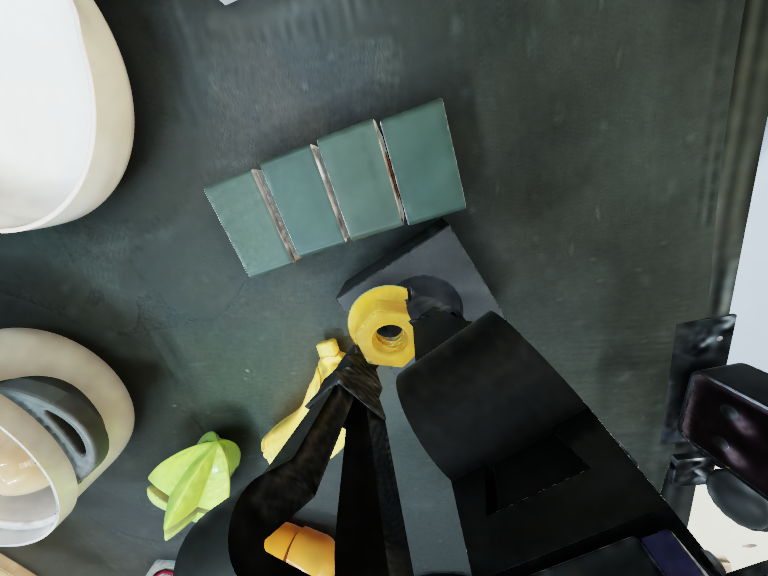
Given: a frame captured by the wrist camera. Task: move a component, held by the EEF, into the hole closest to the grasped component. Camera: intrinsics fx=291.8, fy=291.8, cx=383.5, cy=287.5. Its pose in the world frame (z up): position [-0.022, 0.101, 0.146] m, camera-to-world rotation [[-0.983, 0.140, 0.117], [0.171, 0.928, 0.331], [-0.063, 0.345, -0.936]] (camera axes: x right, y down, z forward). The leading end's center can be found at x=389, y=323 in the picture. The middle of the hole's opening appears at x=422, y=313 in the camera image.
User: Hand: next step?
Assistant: Swing the component's back end 4° left and 4° towards the camera, pivoting on its leading end. Shift the component 0.014 m right and 0.002 m away from the camera. Then guide it straight in.
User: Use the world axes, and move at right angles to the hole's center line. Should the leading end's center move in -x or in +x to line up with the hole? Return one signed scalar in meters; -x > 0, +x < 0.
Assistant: 0.014
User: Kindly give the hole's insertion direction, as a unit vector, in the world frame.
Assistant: [0.00, 0.00, -1.00]
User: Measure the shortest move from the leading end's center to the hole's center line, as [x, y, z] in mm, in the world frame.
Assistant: [-14.2, 3.4, 0.0]
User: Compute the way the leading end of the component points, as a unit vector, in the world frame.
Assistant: [0.06, -0.07, -1.00]
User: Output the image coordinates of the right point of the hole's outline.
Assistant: x=463, y=312
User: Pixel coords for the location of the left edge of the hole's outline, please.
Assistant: x=383, y=314
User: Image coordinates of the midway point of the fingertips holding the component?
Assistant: x=392, y=329
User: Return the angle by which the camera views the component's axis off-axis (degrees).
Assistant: 31°
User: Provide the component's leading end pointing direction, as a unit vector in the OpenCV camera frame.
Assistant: [-0.01, -0.40, 0.92]
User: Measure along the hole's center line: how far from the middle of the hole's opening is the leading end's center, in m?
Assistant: 0.012 m
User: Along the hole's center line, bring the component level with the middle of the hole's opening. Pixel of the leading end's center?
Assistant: x=390, y=310
